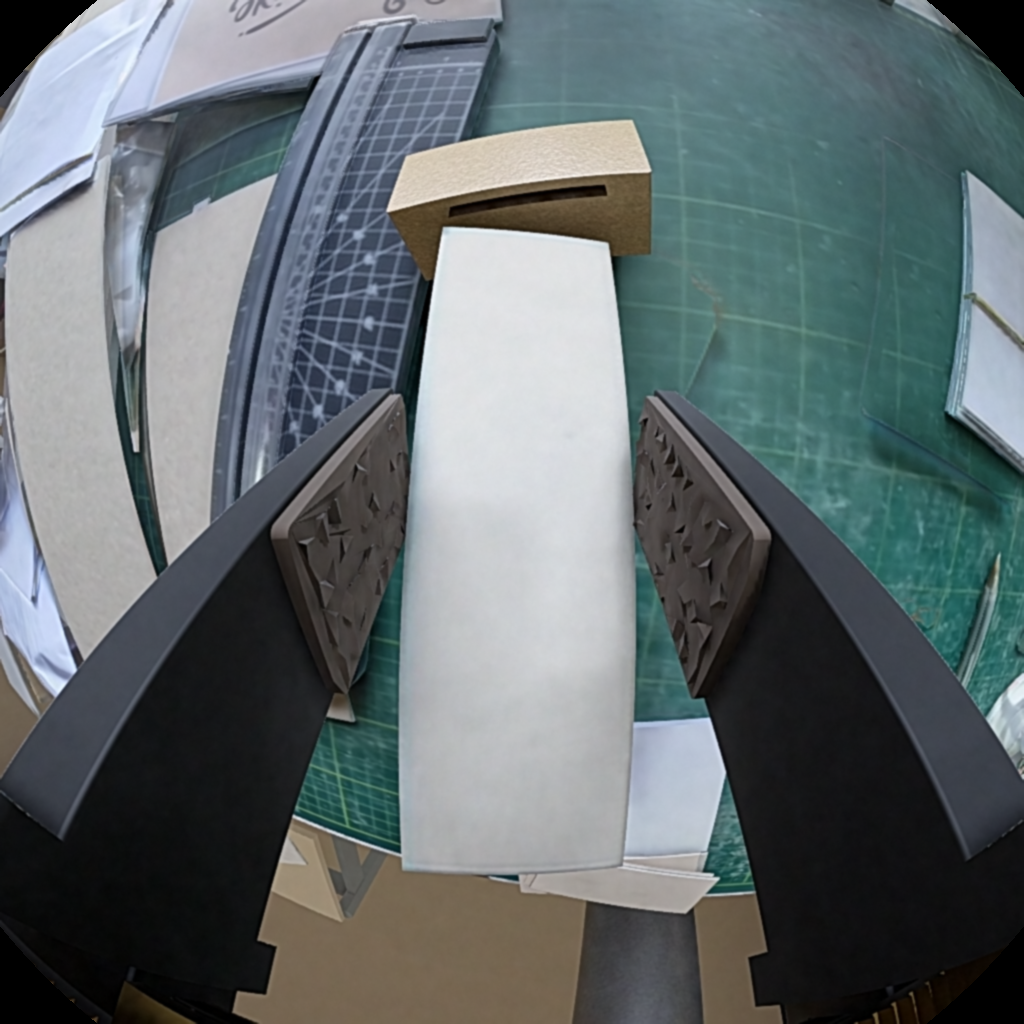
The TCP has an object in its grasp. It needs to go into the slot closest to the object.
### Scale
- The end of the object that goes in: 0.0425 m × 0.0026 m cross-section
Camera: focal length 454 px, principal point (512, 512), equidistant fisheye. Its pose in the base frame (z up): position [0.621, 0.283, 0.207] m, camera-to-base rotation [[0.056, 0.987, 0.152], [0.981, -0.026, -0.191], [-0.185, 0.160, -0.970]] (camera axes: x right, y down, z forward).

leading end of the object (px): (526, 233)
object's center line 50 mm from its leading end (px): (524, 395)
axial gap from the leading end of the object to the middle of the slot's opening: 11.1 mm
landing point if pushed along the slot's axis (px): (526, 209)
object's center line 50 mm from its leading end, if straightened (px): (523, 395)
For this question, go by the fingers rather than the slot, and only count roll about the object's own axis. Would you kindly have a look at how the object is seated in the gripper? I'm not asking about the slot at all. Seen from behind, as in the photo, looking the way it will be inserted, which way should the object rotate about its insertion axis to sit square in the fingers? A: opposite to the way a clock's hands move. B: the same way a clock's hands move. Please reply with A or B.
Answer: A
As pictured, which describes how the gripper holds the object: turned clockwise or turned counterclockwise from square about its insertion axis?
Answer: It's held turned clockwise from square.
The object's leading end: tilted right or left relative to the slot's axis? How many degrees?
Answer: 0 degrees
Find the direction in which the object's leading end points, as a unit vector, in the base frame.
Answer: [-0.91, -0.01, -0.42]
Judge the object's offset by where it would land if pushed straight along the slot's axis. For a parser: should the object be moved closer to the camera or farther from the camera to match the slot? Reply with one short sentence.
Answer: It should be moved closer to the camera.
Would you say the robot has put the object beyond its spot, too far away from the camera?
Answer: Yes
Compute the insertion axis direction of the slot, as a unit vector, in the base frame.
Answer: [-0.91, 0.00, -0.41]
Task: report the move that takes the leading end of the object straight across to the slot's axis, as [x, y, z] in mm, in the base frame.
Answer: [-1.7, 0.2, 3.7]
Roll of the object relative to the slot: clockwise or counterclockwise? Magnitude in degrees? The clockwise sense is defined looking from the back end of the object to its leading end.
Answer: clockwise, 17 degrees
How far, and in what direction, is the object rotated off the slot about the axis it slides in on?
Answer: 17 degrees clockwise
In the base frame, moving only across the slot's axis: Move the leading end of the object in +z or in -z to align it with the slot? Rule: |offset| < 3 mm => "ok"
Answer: +z
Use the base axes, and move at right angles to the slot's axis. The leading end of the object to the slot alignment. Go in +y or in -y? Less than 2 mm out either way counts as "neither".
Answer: neither
